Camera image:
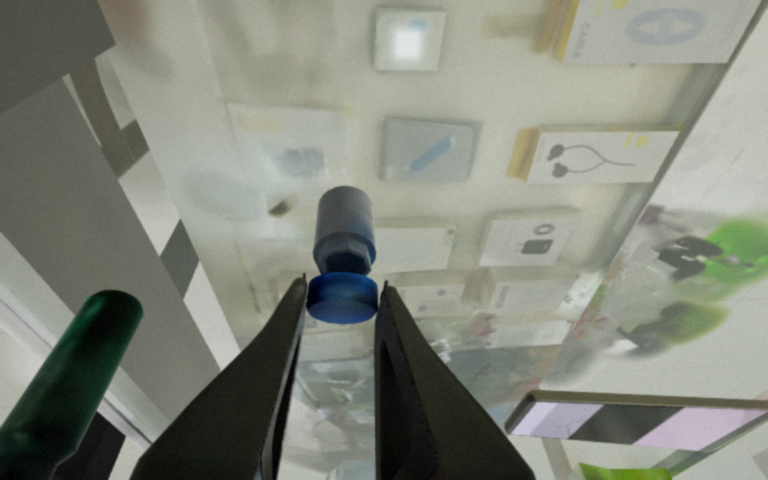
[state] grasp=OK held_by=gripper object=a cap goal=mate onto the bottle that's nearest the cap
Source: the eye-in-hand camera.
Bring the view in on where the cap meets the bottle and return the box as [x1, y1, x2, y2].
[290, 220, 400, 330]
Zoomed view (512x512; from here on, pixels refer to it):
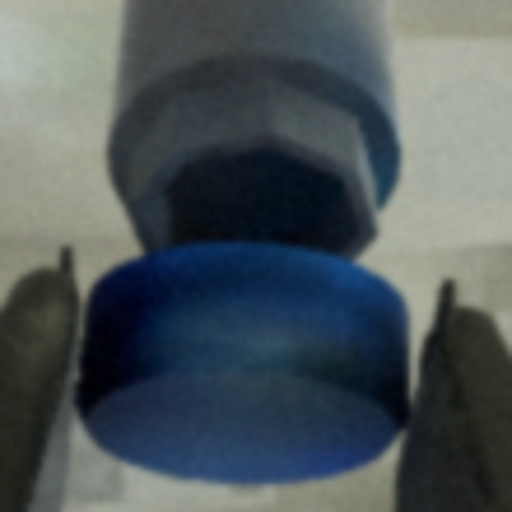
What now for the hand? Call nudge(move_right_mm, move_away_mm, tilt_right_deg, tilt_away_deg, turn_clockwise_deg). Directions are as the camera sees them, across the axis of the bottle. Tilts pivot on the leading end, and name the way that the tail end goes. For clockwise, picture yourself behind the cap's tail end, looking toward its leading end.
nudge(0.3, -3.2, 2, -16, 0)
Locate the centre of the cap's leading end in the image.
(248, 316)
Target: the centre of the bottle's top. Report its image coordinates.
(254, 225)
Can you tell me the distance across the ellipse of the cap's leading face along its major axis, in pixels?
324 px
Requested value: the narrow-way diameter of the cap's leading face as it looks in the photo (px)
137 px
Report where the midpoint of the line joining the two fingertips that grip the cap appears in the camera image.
(248, 340)
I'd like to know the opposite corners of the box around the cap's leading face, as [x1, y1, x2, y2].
[85, 241, 409, 379]
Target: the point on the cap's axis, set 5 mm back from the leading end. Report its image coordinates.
(245, 373)
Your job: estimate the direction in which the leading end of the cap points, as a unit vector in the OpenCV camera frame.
[-0.01, -0.85, 0.53]
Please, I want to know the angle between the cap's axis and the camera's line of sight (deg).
65.2 degrees
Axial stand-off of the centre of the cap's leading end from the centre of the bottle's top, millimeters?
7.0 mm
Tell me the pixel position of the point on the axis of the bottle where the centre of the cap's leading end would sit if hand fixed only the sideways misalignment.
(253, 289)
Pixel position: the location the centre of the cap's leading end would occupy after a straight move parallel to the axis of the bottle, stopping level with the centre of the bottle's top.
(249, 251)
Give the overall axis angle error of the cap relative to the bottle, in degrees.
16.0 degrees
